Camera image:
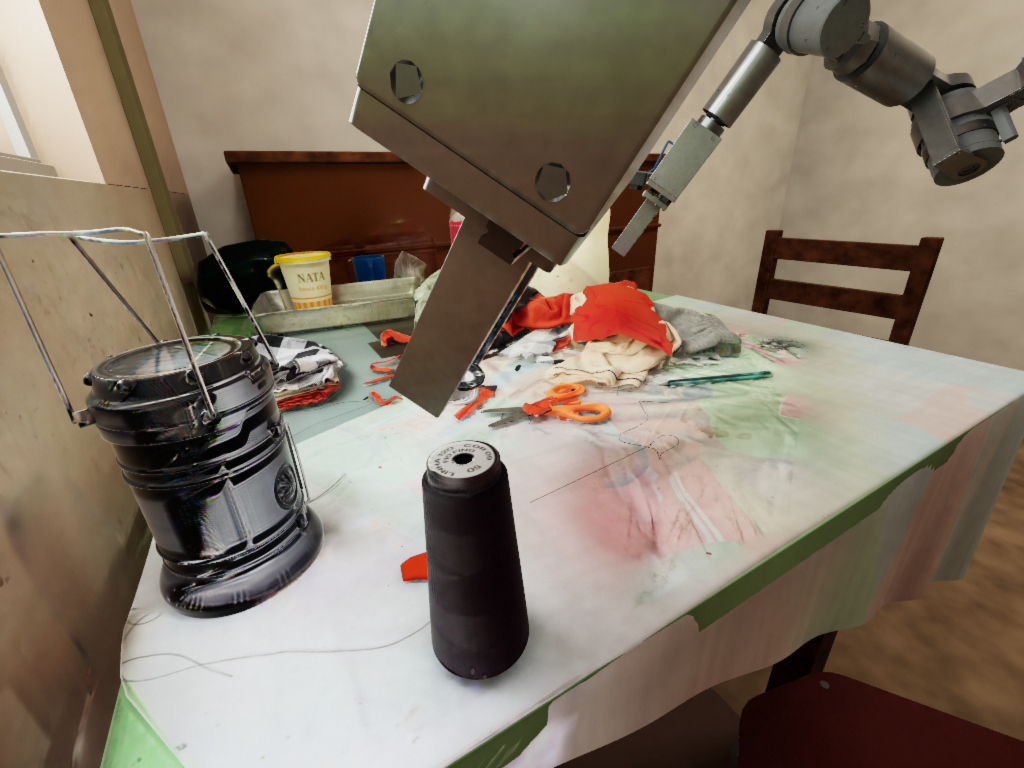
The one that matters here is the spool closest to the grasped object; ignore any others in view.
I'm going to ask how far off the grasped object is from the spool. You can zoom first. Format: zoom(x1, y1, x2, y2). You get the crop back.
zoom(380, 350, 540, 510)
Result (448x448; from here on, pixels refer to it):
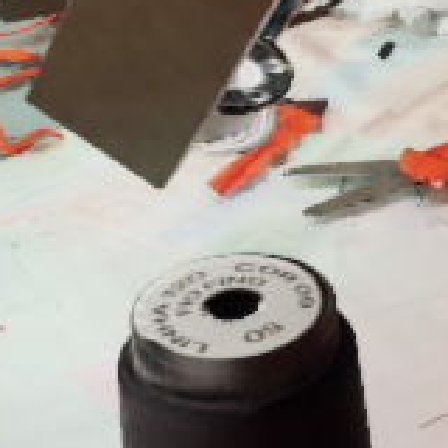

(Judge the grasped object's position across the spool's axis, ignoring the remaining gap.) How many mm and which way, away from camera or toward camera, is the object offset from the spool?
7.9 mm away from the camera.

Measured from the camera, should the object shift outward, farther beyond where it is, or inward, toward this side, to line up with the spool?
Inward

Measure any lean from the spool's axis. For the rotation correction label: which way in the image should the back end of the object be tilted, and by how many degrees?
Left, 15°

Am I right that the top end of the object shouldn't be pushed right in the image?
Yes

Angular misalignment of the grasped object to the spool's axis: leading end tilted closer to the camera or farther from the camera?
Farther

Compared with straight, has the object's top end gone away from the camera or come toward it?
Toward
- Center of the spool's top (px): [233, 305]
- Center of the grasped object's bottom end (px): [208, 111]
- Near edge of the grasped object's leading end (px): [207, 156]
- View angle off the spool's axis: 57 degrees
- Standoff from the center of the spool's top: 29.6 mm
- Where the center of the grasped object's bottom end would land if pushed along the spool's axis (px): [223, 279]
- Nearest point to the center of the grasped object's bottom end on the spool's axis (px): [217, 132]
